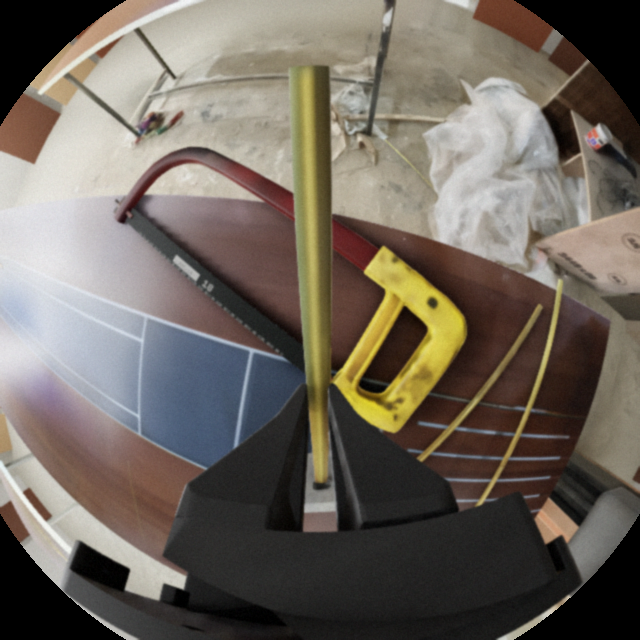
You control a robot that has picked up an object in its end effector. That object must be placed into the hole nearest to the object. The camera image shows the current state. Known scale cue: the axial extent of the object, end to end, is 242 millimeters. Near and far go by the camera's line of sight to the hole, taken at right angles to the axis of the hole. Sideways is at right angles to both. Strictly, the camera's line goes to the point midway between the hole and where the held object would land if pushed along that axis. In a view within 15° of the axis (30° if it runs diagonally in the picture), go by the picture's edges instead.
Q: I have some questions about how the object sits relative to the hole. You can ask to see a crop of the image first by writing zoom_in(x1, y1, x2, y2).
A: zoom_in(260, 420, 360, 520)
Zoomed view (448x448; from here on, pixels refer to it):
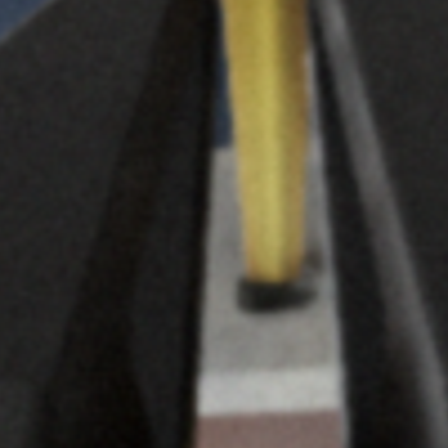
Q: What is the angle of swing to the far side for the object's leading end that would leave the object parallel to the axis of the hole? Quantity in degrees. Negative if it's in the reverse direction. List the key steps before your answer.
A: Leading end at [274, 270]
50 mm back along its center line: [270, 172]
If it were straight, that would be at [202, 122]
The difference has a component of 65.0 px to the near side
At about 4.98 px/mm, that's 65.0 / 4.98 = 13.1 mm
Its rear end leans asin(13.1 / 50) = 15° that way, so its leading end points to the far side
=> -15
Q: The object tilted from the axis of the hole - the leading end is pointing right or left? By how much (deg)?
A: left, 7 degrees
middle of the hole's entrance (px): [276, 289]
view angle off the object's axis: 18 degrees
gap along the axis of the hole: 1.9 mm
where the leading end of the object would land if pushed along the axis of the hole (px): [276, 274]
